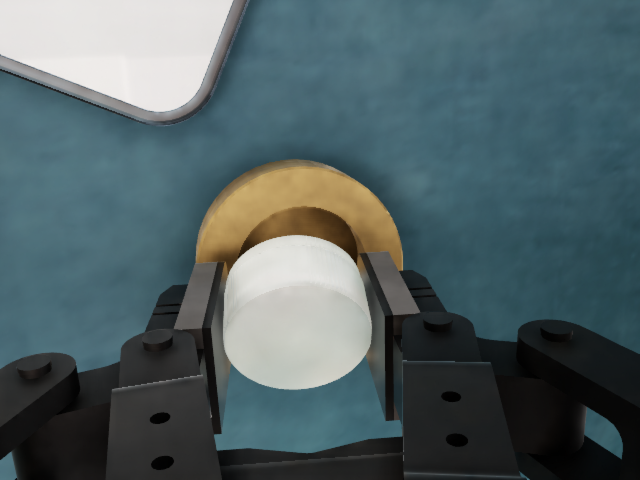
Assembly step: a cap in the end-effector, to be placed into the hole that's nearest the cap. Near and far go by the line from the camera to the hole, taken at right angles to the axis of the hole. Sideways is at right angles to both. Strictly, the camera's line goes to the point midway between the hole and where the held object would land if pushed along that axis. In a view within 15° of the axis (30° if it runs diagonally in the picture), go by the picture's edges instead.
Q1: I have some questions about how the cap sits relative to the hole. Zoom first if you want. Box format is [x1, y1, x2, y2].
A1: [120, 140, 430, 450]
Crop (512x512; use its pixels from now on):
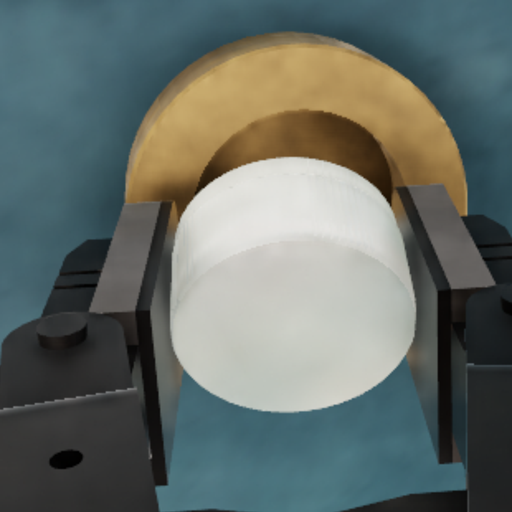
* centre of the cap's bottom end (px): (287, 245)
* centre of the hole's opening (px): (301, 217)
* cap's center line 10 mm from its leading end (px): (291, 296)
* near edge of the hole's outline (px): (252, 122)
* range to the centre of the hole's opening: 16.6 cm
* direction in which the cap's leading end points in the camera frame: [-0.09, -0.61, 0.79]
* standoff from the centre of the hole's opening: 13.1 mm
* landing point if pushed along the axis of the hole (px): (274, 219)
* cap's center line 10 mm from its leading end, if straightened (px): (297, 268)
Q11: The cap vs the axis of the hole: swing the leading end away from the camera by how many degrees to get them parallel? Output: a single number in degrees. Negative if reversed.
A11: 20
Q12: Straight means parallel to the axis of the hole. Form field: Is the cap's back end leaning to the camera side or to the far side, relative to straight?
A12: The back end leans 20° to the far side.
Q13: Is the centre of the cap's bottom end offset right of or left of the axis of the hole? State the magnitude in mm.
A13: 3.7 mm left
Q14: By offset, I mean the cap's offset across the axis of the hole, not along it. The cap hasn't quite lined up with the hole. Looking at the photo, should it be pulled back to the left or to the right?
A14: It should be pulled back to the right.
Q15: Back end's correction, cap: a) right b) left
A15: a
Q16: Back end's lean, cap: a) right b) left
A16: b
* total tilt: 25°
